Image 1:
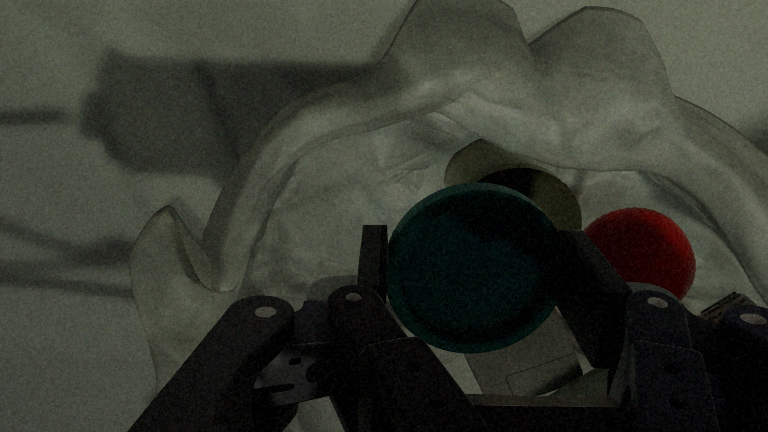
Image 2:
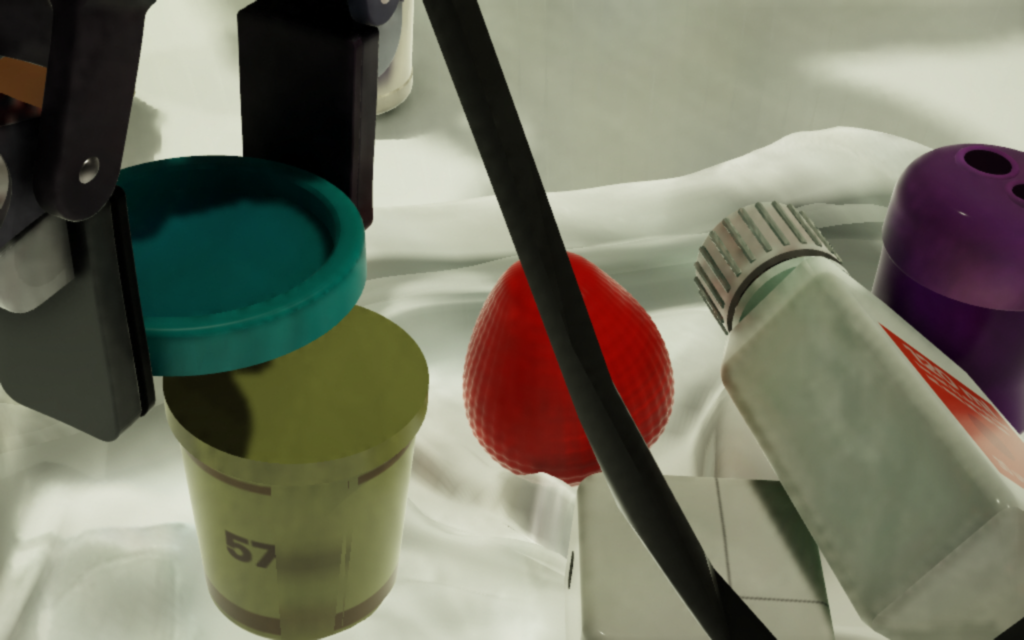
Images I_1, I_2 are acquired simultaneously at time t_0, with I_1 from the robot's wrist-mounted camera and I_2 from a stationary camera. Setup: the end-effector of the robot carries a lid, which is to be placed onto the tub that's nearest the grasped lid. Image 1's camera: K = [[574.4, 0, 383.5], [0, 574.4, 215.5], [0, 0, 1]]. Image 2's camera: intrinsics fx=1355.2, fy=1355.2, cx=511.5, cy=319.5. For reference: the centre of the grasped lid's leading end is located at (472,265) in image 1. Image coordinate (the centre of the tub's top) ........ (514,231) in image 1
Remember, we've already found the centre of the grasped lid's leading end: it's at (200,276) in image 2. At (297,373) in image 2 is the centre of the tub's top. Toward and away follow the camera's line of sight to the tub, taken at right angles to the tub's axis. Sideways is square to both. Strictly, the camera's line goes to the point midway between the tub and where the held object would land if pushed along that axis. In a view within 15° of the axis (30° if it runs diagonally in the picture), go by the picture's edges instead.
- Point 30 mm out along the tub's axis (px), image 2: (294,229)
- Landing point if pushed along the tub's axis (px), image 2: (211,428)

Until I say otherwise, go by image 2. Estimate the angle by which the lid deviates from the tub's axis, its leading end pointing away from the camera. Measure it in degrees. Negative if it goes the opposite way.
-2
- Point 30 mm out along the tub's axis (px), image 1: (537,276)
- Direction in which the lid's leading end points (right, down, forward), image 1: [-0.01, -0.35, 0.94]
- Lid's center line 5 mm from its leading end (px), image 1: (474,273)

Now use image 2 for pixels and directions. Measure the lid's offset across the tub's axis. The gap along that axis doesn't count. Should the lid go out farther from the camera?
Yes

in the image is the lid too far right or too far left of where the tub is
too far left

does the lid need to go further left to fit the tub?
no

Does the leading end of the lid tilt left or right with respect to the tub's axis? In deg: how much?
Right, 3°

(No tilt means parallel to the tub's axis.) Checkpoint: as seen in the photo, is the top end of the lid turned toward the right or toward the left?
left
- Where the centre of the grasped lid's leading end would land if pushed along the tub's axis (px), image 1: (457,220)

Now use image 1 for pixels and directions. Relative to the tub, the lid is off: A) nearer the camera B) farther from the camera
A

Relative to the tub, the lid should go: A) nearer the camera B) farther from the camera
B

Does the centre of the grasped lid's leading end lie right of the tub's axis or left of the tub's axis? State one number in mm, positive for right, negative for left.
-16.0

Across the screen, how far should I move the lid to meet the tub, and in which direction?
16.0 mm to the right
